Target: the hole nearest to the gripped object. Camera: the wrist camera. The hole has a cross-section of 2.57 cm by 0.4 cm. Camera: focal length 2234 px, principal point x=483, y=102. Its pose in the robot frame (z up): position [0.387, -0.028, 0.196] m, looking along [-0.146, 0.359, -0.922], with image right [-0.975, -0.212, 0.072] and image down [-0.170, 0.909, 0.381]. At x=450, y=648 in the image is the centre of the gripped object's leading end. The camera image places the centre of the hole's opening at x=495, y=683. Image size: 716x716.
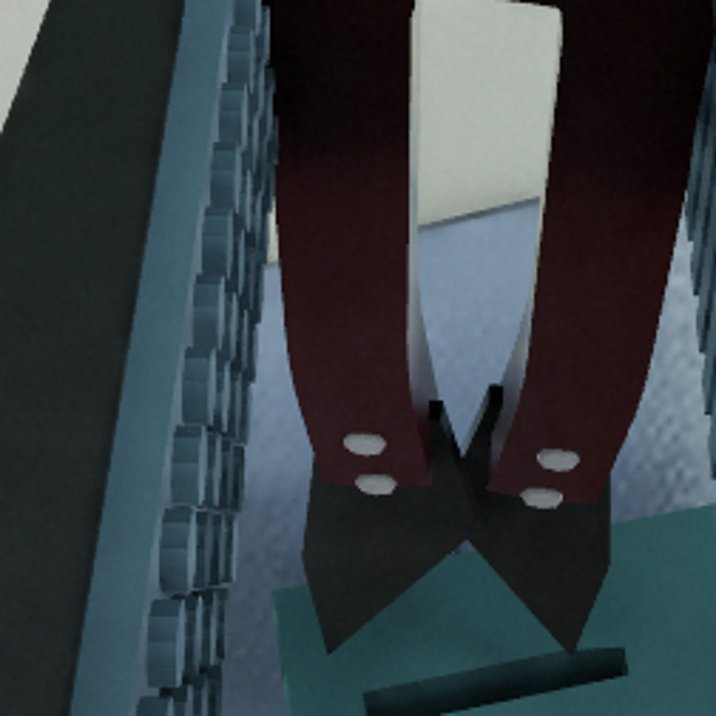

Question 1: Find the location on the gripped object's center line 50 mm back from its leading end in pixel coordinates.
x=465, y=400

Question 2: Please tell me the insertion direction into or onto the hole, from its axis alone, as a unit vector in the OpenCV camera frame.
[0.04, 0.59, 0.80]

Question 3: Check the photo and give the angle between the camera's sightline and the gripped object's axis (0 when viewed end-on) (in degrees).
20.4 degrees

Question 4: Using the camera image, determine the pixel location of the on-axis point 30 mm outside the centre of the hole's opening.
x=484, y=548

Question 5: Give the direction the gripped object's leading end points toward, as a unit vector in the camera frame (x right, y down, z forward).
[-0.03, 0.56, 0.83]

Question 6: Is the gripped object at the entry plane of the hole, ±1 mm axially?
No

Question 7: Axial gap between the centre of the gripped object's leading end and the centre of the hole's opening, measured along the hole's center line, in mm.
13.7 mm

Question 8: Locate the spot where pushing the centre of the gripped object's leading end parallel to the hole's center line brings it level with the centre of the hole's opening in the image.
x=457, y=705

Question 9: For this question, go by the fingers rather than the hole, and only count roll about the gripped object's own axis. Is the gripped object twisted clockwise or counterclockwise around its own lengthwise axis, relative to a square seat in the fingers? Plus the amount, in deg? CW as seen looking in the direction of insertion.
Counterclockwise, 1.2 degrees

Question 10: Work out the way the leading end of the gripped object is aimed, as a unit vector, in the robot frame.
[-0.18, 0.81, -0.55]

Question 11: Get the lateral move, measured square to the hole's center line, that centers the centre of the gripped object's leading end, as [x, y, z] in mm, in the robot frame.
[-3.4, -2.0, -1.5]

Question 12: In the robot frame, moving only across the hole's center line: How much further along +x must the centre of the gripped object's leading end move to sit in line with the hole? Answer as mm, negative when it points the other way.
-3.4

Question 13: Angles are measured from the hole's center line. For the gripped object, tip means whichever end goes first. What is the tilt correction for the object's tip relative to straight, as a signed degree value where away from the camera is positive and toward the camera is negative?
-2.8°

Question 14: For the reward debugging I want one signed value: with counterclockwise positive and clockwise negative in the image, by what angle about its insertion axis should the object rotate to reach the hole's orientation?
10.4°

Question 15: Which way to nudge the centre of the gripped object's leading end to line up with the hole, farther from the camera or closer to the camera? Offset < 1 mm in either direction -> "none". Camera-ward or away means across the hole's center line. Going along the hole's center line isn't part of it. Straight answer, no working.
Farther

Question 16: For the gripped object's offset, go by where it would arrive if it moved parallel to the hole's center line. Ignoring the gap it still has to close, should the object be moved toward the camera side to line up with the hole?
No

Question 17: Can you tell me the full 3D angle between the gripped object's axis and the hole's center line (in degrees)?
4.7 degrees
